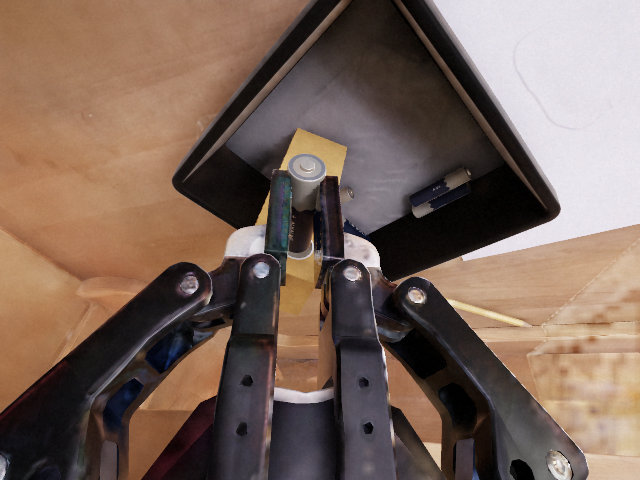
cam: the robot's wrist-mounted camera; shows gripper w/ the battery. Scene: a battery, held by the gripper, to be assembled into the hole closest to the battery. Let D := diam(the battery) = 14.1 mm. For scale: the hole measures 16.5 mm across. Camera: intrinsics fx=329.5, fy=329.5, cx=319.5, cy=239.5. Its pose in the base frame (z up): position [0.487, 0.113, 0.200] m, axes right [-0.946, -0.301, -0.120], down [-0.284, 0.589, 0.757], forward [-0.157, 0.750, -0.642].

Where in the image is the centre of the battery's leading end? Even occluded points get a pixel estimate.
(296, 240)

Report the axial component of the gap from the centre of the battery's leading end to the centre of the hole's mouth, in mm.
2.4 mm

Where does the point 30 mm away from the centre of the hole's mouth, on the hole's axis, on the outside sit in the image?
(313, 202)

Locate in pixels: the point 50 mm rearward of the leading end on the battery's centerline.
(307, 165)

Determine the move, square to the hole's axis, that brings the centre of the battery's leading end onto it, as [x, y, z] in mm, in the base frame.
[-0.5, 0.0, -0.1]

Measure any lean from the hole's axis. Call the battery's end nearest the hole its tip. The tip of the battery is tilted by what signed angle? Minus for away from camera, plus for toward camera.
-7°

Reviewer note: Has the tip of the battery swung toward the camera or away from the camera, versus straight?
The tip has swung 7° away from the camera.

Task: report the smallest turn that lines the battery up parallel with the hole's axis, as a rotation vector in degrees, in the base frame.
[6, 0, -9]

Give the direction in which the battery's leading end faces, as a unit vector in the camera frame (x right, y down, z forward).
[-0.14, 0.54, 0.83]

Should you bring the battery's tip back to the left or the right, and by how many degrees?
The left, 8°

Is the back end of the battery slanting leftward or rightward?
It slants leftward.

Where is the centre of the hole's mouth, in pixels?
(296, 244)

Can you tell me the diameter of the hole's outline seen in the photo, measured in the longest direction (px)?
34 px

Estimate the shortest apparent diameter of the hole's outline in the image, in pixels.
26 px

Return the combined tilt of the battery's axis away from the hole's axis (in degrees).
11°
